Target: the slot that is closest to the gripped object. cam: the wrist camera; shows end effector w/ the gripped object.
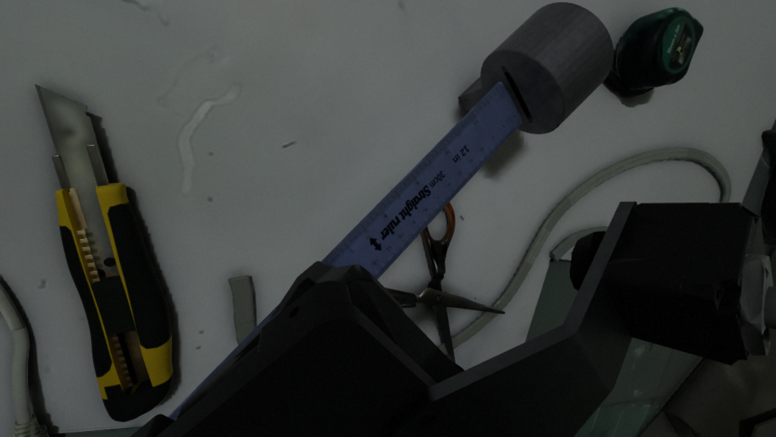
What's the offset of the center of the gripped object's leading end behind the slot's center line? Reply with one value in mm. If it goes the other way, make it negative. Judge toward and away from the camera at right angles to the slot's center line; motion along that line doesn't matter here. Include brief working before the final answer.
Leading end at (512, 101), slot at (518, 95)
Gap along the axis ≈ 4.3 mm
Pushed straight in, it lands at (517, 96)
Its miss has a component of 1.7 px away from the viewer
Scale that way ≈ 1.09 px/mm
Offset = 1.7 / 1.09 = 1.6 mm
Answer: +1.6

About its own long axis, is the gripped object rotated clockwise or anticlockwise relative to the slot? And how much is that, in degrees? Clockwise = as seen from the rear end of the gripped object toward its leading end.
1° anticlockwise

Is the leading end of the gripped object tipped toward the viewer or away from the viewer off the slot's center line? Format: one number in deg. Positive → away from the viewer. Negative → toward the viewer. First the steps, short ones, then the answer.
Leading end at (512, 101)
50 mm back along its center line: (459, 156)
If it were straight, that would be at (455, 156)
The difference has a component of 2.8 px toward the viewer
At about 0.68 px/mm, that's 2.8 / 0.68 = 4.1 mm
Its rear end leans asin(4.1 / 50) = 5° that way, so its leading end points away from the viewer
Answer: +5

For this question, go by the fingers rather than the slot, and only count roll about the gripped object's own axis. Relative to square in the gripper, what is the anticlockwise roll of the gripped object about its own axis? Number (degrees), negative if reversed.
+1

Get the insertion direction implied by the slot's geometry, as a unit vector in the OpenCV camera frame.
[0.72, -0.69, 0.11]

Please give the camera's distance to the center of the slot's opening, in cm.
22.4 cm

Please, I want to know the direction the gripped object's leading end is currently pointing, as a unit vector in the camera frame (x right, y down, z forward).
[0.68, -0.71, 0.19]

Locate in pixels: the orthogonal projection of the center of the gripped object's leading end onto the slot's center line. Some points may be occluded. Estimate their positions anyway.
(513, 100)
